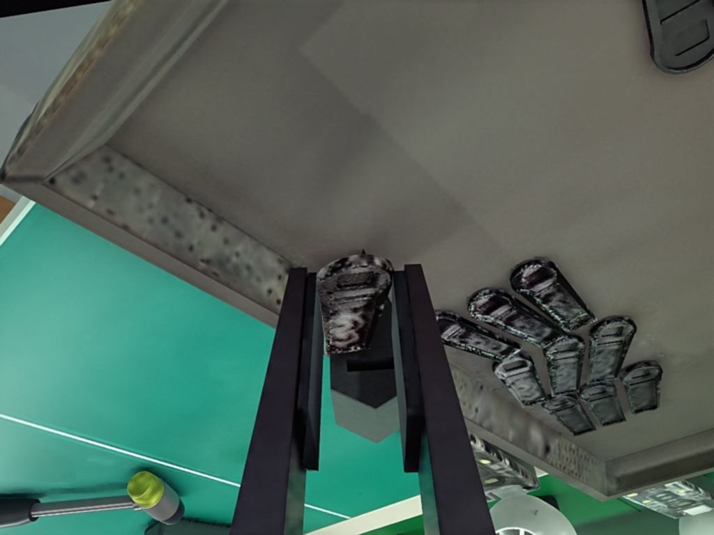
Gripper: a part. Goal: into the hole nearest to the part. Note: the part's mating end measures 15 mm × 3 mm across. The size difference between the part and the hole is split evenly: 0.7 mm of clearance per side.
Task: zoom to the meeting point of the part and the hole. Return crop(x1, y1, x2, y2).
crop(230, 200, 450, 420)
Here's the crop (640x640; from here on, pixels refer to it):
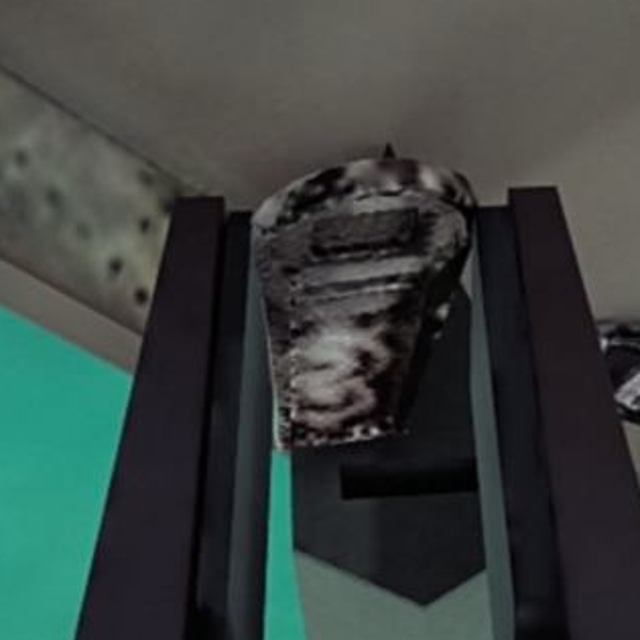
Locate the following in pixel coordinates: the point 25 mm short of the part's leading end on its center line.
[351, 336]
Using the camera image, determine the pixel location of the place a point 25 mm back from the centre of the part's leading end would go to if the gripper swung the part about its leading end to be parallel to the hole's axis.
[326, 290]
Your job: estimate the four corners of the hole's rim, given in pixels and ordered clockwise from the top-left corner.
[338, 465], [487, 456], [491, 490], [340, 500]
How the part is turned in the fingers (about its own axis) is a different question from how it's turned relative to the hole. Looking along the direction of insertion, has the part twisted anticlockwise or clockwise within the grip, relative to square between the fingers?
anticlockwise
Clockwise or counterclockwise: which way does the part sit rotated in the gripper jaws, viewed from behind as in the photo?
Counterclockwise
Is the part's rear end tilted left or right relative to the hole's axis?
right
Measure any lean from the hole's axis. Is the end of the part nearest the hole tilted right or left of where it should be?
left
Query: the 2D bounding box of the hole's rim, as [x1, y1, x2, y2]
[338, 456, 491, 500]
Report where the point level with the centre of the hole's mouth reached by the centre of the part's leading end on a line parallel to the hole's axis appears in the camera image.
[341, 441]
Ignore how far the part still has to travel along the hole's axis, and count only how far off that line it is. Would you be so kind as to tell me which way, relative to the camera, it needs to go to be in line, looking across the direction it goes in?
Toward the camera
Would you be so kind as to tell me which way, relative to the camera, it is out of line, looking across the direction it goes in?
Away from the camera
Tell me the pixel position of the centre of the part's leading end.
[340, 431]
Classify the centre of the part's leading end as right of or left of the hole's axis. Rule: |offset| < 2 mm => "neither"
left
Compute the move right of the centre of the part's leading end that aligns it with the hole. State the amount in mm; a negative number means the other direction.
+7.7
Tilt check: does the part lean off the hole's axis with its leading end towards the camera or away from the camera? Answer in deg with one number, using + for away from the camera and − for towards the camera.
+12
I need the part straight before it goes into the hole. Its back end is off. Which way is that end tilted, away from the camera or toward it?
Toward the camera.
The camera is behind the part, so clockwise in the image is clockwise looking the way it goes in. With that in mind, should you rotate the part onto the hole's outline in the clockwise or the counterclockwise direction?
Rotate it in the clockwise direction.
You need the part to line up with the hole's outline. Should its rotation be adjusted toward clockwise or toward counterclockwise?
It should be adjusted toward clockwise.
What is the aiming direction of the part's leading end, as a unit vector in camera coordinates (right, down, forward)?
[-0.06, 0.50, 0.87]
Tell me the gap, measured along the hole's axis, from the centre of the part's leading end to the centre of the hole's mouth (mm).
2.1
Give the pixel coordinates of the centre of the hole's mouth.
[414, 477]
